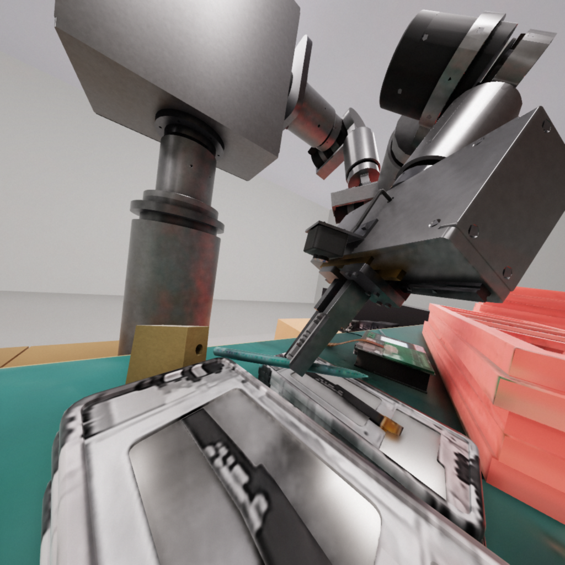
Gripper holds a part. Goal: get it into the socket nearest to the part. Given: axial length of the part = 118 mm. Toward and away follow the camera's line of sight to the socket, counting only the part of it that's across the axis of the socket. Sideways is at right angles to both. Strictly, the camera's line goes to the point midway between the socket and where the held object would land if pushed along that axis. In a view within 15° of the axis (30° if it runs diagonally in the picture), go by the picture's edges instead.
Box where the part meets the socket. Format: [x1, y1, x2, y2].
[170, 300, 270, 400]
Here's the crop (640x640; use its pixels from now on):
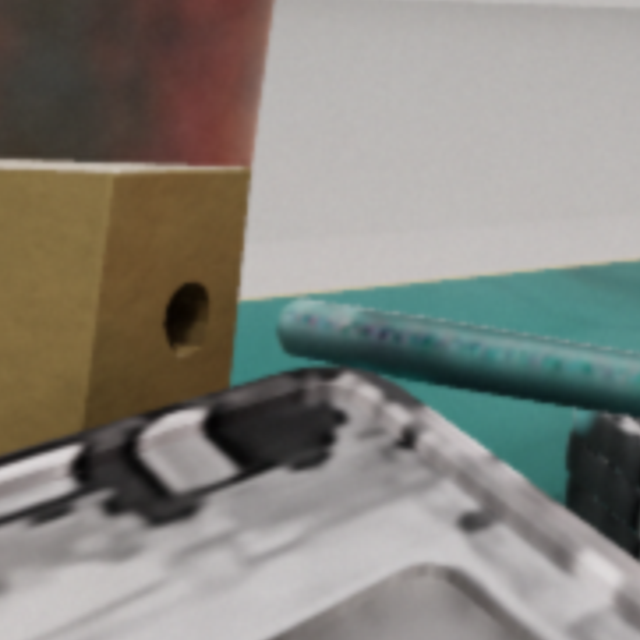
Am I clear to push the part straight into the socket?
Not yet. Swing the part's back end 5° toward the top of the picture and 15° toward the viewer, pivoting on its leading end. Move the part 5 mm toward the viewer. Then push it straight in.
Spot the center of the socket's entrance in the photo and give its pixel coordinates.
(188, 318)
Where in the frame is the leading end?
(284, 325)
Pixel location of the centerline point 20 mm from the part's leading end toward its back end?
(441, 352)
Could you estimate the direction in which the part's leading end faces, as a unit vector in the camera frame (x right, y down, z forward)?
[-0.99, -0.13, 0.08]
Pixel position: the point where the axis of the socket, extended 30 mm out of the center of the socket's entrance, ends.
(405, 335)
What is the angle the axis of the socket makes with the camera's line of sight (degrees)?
51°
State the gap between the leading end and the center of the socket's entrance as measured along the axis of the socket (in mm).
10 mm
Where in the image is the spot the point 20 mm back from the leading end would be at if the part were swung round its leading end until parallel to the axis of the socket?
(428, 336)
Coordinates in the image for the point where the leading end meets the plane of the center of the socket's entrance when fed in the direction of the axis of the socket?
(214, 320)
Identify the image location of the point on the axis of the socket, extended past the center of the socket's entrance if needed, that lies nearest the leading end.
(259, 324)
